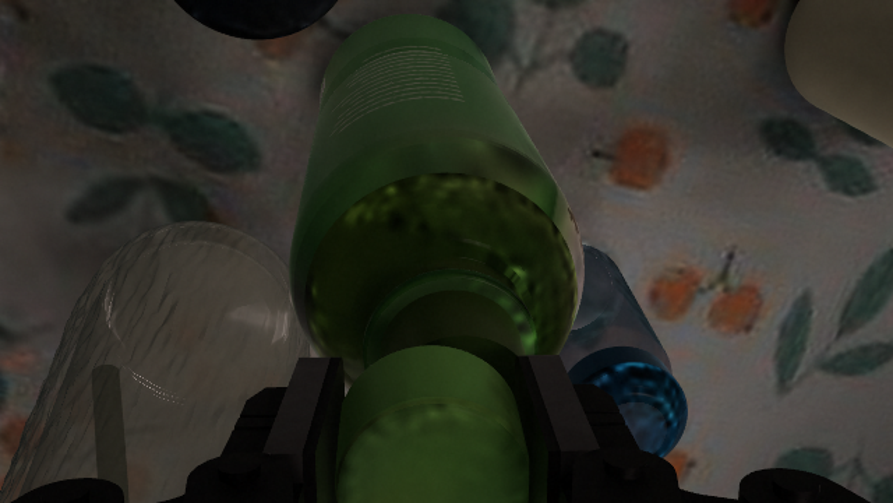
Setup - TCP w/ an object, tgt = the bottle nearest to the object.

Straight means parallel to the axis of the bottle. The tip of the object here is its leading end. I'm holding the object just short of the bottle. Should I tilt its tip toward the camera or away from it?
Toward the camera.
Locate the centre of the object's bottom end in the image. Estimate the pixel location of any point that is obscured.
(429, 426)
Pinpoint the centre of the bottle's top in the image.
(459, 404)
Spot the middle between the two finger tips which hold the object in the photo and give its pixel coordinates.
(431, 428)
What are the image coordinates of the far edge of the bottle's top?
(467, 469)
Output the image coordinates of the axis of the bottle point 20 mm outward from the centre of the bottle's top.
(471, 477)
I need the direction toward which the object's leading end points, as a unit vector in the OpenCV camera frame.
[-0.06, -0.34, 0.94]
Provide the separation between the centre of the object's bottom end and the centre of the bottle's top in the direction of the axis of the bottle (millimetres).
6
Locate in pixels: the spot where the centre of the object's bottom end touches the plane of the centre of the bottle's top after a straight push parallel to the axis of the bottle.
(427, 407)
